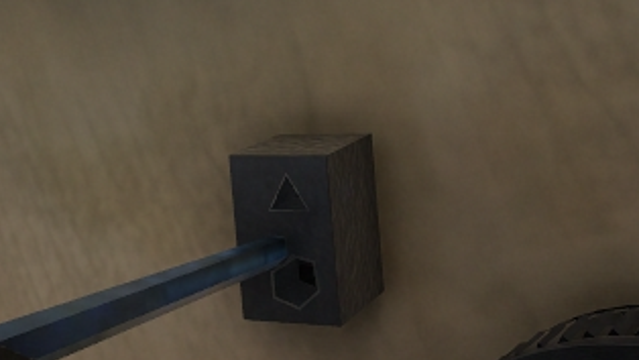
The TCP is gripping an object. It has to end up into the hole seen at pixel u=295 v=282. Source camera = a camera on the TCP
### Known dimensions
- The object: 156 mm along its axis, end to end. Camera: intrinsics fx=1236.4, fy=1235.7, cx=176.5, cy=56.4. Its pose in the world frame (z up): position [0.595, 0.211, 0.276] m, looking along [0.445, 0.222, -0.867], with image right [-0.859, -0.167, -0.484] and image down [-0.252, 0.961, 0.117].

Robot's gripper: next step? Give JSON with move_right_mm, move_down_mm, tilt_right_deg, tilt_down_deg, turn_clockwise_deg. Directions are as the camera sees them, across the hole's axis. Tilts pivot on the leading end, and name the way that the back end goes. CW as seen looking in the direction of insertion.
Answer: {"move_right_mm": 4.5, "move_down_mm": 7.0, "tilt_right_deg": -7, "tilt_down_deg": 9, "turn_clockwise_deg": 0}
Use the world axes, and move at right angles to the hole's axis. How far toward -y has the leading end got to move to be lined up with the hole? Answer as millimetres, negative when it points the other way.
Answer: -6.0
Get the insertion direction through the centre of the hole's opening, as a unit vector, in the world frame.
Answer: [0.00, 0.00, -1.00]
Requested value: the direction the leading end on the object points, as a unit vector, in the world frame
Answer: [0.09, 0.18, -0.98]
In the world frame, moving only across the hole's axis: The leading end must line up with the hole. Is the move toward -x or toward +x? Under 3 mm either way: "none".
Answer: -x
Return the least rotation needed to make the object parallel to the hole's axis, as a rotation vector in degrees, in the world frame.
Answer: [-10, 5, 0]
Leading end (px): (275, 250)
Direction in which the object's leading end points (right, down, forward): [0.37, 0.04, 0.93]
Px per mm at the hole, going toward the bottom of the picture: 4.3
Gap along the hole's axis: 1.0 mm
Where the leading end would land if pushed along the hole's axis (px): (277, 249)
